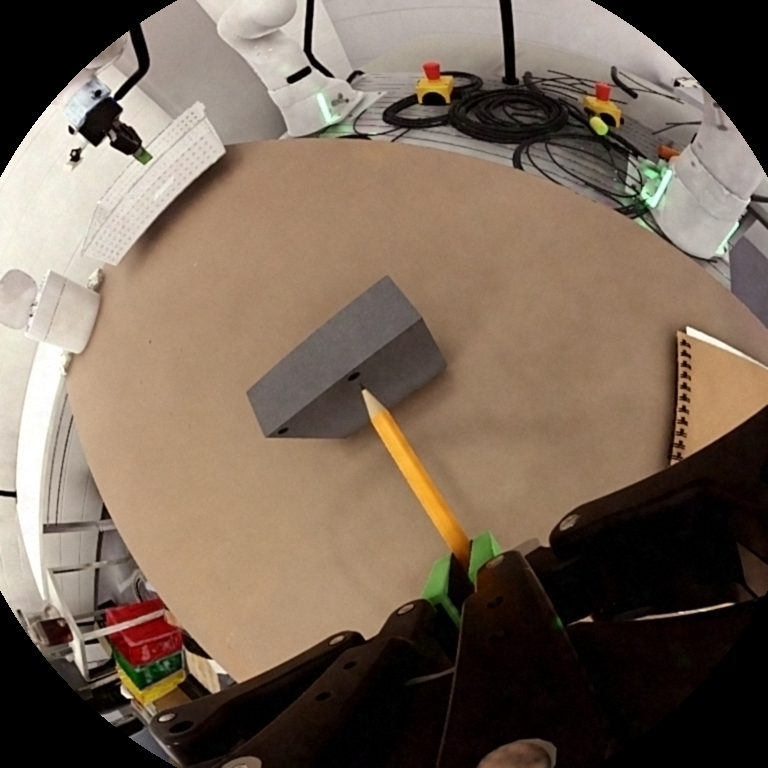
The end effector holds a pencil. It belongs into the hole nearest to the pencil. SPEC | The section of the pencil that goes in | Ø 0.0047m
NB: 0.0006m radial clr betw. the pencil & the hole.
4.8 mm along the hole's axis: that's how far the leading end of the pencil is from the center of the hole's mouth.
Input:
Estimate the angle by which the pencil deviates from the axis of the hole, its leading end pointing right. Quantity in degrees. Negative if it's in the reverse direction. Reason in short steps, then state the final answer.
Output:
Leading end at (359, 382)
50 mm back along its center line: (427, 492)
If it were straight, that would be at (427, 492)
The difference has a component of 1.1 px left
At about 2.76 px/mm, that's 1.1 / 2.76 = 0.4 mm
Its rear end leans asin(0.4 / 50) = 0° that way
Final answer: 0
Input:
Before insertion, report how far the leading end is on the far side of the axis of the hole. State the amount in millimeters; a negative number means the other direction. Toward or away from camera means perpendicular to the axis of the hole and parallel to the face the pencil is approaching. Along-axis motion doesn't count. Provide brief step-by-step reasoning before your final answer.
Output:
Leading end at (359, 382), hole at (354, 376)
Gap along the axis ≈ 4.8 mm
Pushed straight in, it lands at (353, 373)
Its miss has a component of 3.3 px to the near side
Scale that way ≈ 0.95 px/mm
Offset = 3.3 / 0.95 = 3.5 mm
Final answer: -3.5
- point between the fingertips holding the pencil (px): (475, 568)
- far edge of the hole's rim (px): (355, 378)
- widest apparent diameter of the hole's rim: 14 px
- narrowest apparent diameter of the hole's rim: 5 px
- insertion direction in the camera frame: [-0.52, -0.80, 0.31]
